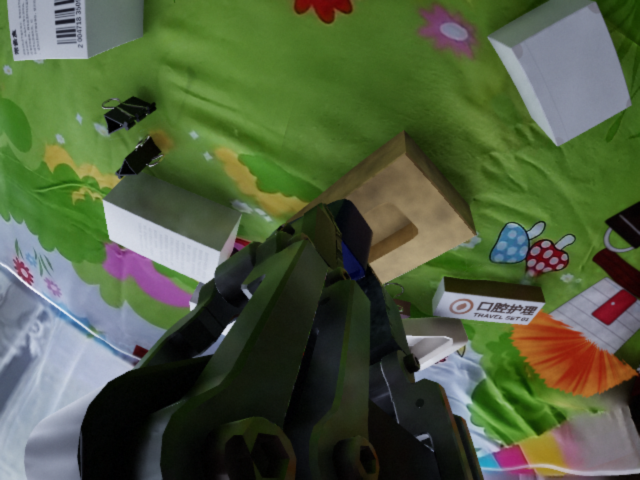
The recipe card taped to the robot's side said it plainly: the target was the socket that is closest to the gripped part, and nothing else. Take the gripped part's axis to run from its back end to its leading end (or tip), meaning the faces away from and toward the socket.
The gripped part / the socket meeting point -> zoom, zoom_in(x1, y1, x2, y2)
zoom_in(130, 0, 480, 350)
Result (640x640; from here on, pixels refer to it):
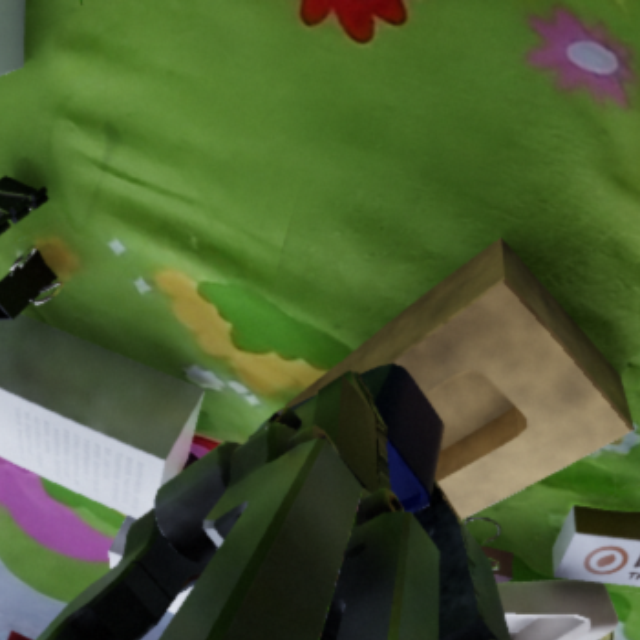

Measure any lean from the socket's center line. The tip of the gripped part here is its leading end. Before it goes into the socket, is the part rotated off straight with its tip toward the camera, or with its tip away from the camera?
It's rotated with its tip away from the camera.

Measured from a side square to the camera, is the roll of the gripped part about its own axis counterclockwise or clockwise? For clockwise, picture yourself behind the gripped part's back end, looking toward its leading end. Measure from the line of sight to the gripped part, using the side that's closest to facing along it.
Clockwise

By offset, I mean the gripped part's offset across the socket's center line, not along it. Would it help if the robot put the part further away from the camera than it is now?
Yes

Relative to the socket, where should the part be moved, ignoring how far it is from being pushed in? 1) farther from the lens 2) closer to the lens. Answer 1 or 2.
1

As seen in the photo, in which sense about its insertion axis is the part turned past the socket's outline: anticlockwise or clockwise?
clockwise

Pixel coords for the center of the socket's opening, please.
(434, 439)

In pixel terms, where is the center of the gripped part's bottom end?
(348, 426)

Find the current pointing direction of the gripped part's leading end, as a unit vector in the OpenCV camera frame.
[0.29, -0.62, 0.73]

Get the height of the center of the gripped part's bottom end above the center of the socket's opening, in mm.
14.9 mm

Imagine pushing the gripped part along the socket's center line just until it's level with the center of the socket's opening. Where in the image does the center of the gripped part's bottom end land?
(358, 388)

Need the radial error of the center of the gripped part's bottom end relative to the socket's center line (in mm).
26.0 mm
